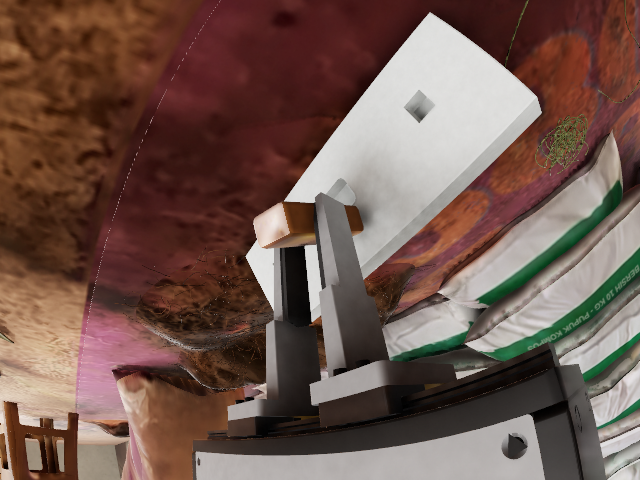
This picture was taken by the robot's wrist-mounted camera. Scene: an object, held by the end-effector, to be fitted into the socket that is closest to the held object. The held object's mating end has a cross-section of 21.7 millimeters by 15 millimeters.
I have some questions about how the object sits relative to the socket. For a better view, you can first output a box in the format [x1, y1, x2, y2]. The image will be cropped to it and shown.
[250, 140, 420, 310]
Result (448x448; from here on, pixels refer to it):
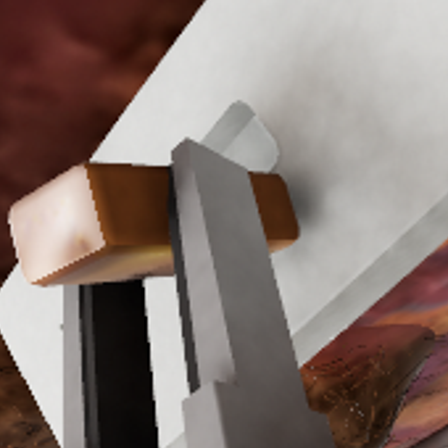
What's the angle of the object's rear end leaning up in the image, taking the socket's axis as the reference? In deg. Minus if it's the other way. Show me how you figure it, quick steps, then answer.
Leading end at [256, 223]
50 mm back along its center line: [66, 226]
If it were straight, that would be at [59, 247]
The difference has a component of 20.7 px up in the image
At about 6.41 px/mm, that's 20.7 / 6.41 = 3.2 mm
Its rear end leans asin(3.2 / 50) = 4° that way, so its leading end points down in the image
Final answer: 4
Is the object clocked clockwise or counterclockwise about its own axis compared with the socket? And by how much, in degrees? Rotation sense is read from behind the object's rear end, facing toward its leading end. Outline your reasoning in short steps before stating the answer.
Across its leading end, its midline runs from [246, 190] to [265, 255]
Matched to the socket, that would run from [238, 196] to [274, 250]
So it's rolled about 19° clockwise
Final answer: 19° clockwise
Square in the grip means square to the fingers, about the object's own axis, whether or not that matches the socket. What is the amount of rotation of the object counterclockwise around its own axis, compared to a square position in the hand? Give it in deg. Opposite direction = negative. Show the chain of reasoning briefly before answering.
Across its leading end, its midline runs from [246, 190] to [265, 255]
Square in the fingers, that would run from [241, 194] to [271, 252]
So it's rolled about 13° clockwise
Final answer: -13
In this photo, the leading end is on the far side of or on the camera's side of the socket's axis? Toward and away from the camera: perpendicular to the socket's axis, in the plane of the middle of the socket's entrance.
Camera's side
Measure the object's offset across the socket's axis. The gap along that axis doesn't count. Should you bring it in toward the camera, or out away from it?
Out away from it
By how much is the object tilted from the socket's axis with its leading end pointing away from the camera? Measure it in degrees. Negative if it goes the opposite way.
2
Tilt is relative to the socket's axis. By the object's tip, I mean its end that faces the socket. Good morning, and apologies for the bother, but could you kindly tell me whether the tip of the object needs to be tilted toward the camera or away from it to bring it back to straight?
Toward
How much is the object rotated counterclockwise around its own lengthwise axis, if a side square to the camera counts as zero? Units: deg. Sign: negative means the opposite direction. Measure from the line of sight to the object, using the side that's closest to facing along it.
19
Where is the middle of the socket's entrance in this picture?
[228, 161]
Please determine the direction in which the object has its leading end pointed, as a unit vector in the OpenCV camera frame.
[0.65, -0.05, 0.76]
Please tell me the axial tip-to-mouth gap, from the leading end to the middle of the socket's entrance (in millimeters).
2.4
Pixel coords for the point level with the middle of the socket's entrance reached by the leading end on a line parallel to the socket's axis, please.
[263, 222]
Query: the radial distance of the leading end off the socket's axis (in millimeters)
15.1
